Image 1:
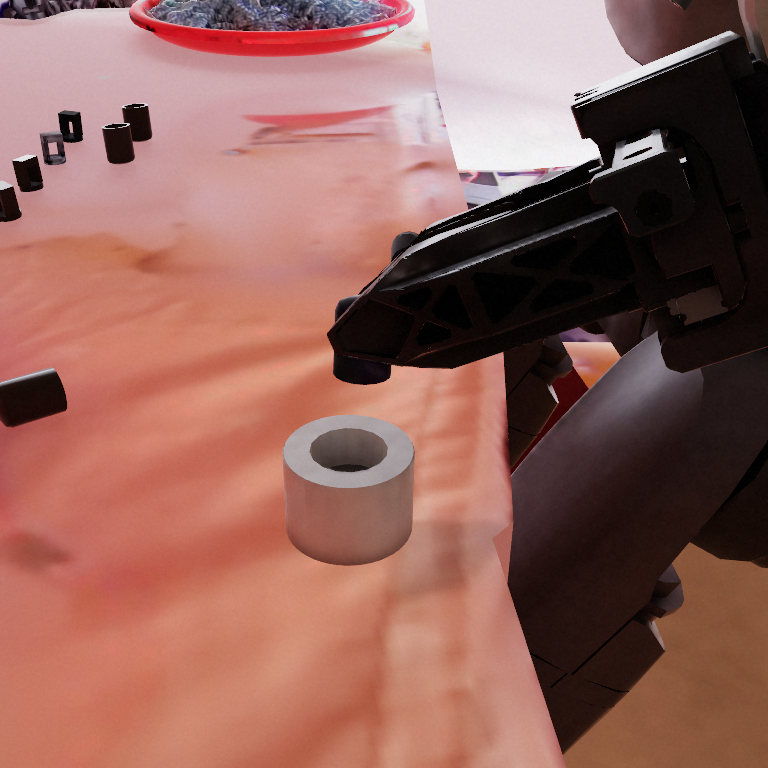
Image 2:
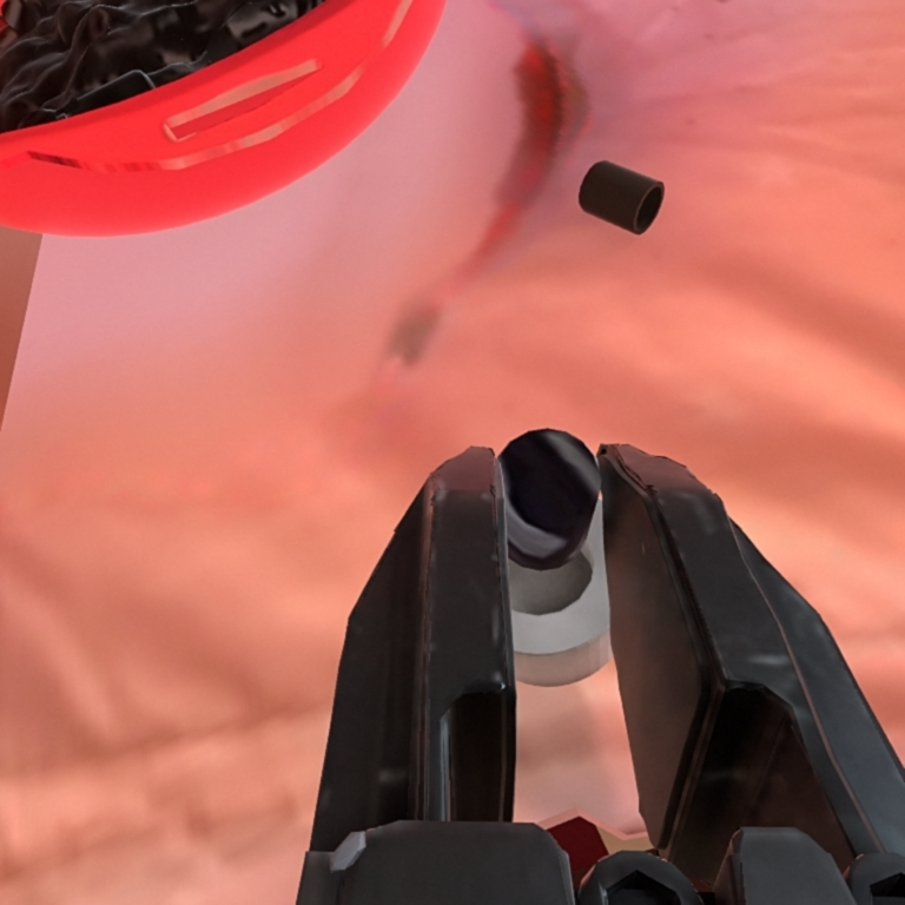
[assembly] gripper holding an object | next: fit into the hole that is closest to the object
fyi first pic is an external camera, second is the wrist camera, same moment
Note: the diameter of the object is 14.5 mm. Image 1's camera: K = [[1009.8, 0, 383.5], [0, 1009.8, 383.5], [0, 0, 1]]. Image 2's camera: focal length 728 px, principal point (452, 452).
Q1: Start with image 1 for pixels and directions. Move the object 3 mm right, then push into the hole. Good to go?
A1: No. That move goes the wrong way. Swing the object's top 2° left and 7° to the near side, pivoting on its bottom. Move the object 3 mm left. Then push it straight in.
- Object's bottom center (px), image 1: (362, 373)
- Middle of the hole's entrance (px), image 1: (348, 449)
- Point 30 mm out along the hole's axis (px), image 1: (348, 349)
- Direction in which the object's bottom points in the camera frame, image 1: [-0.05, 0.92, 0.40]
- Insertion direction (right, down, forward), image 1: [-0.01, 0.86, 0.51]
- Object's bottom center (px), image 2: (540, 526)
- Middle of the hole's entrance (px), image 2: (537, 560)
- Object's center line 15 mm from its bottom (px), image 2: (546, 482)
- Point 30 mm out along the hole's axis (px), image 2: (522, 487)
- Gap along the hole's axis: 23 mm
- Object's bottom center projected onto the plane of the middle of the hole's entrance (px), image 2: (549, 576)
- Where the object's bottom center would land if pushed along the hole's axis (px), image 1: (361, 447)

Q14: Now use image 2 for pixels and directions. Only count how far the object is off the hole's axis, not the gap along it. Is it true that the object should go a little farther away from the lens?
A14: Yes
